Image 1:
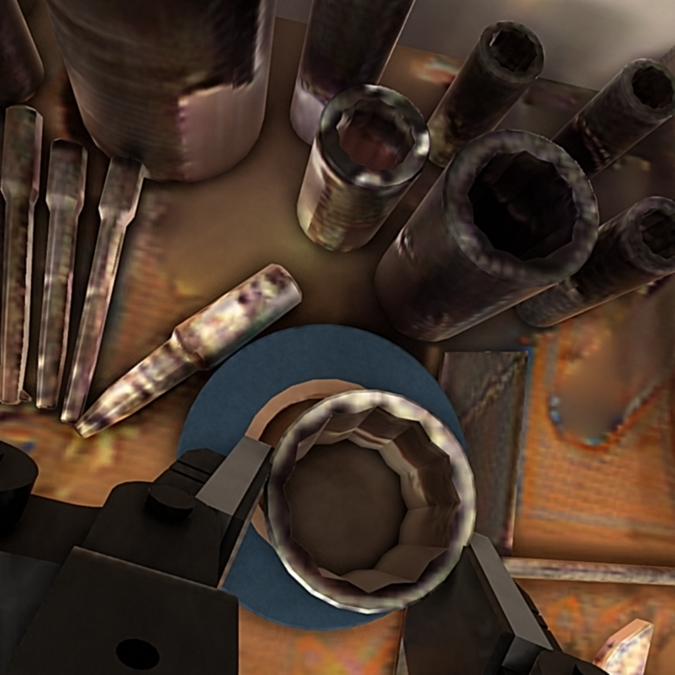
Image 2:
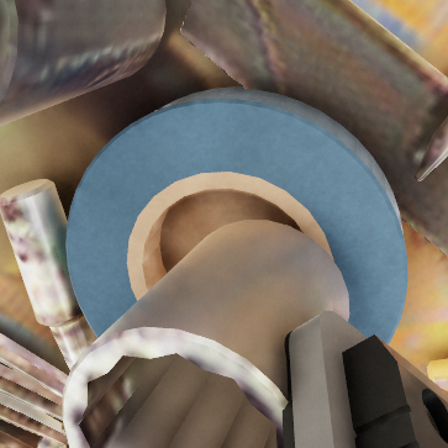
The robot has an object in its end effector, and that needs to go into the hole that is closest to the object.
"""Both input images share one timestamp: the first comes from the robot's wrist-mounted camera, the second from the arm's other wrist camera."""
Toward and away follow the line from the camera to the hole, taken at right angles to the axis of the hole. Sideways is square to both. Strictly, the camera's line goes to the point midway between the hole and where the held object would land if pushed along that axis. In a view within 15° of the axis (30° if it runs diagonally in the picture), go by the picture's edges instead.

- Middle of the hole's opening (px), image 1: (329,469)
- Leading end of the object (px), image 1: (337,507)
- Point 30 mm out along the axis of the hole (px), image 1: (360,468)
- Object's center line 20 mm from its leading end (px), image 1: (352,502)
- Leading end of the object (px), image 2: (263,299)
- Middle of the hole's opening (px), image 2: (228,274)
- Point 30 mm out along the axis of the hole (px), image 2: (184,362)
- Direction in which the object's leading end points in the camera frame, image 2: [0.28, -0.32, 0.91]
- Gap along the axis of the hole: 3.8 mm
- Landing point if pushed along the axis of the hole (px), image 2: (267,290)
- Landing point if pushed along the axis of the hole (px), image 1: (333,506)
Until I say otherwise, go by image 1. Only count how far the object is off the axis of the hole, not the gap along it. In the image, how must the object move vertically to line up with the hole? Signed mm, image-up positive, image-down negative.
+8.1 mm
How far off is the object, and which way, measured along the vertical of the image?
8.1 mm toward the bottom
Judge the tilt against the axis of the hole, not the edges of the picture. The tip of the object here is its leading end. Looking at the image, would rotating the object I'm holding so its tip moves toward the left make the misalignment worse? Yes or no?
No
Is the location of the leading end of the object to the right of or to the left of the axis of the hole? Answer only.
Right
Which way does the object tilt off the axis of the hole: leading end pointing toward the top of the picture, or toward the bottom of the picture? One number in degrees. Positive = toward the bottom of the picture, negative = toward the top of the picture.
+6
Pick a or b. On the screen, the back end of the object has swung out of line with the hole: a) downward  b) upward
b
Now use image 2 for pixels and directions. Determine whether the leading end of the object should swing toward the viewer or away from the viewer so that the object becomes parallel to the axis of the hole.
Away
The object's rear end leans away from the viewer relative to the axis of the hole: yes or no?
Yes
